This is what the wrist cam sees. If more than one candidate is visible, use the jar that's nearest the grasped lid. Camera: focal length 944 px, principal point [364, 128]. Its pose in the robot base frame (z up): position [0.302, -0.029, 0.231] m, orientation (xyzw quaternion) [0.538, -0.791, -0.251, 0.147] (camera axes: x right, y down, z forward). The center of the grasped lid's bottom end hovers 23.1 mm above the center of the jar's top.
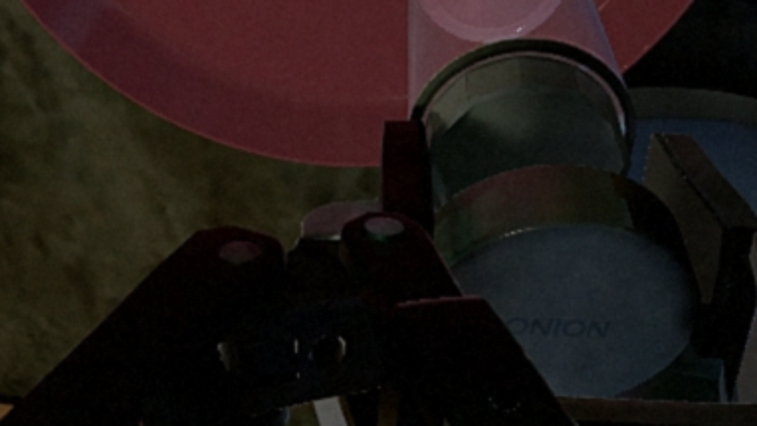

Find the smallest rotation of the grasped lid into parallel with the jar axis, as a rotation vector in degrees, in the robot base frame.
[1, 5, 0]
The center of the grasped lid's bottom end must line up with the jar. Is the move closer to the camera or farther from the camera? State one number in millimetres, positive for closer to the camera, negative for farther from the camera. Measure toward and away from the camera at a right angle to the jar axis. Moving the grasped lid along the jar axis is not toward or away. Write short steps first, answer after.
Leading end at [544, 263], jar at [525, 170]
Gap along the axis ≈ 23.1 mm
Pushed straight on, it lands at [529, 178]
Its miss has a component of 7.9 px farther from the camera
Scale that way ≈ 4.39 px/mm
Offset = 7.9 / 4.39 = 1.8 mm
Answer: +1.8
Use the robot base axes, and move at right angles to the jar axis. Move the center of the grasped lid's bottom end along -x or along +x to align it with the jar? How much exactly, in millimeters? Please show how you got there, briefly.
Move right ≈ -0.4 mm, along [-0.15, -0.99, 0.00]
Move farther from the camera ≈ -1.8 mm, along [-0.99, 0.15, 0.00]
x: -0.4 × -0.15 + -1.8 × -0.99 = 1.8 mm
Answer: +x, 1.8 mm
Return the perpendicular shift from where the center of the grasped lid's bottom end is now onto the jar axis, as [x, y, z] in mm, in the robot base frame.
[1.8, 0.1, 0.0]
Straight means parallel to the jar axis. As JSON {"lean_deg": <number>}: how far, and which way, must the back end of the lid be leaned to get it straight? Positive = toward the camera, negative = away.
{"lean_deg": 5}
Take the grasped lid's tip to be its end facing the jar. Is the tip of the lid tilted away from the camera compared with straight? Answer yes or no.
no
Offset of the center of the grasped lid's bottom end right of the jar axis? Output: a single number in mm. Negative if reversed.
+0.4
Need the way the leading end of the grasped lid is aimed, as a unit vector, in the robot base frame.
[0.09, -0.01, -1.00]
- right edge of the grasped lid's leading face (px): [681, 242]
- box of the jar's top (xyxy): [423, 83, 629, 249]
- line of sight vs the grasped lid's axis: 48 degrees
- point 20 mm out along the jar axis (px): [538, 243]
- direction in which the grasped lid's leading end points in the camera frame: [0.01, -0.63, 0.78]
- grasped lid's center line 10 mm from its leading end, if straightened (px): [552, 307]
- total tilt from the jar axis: 5 degrees
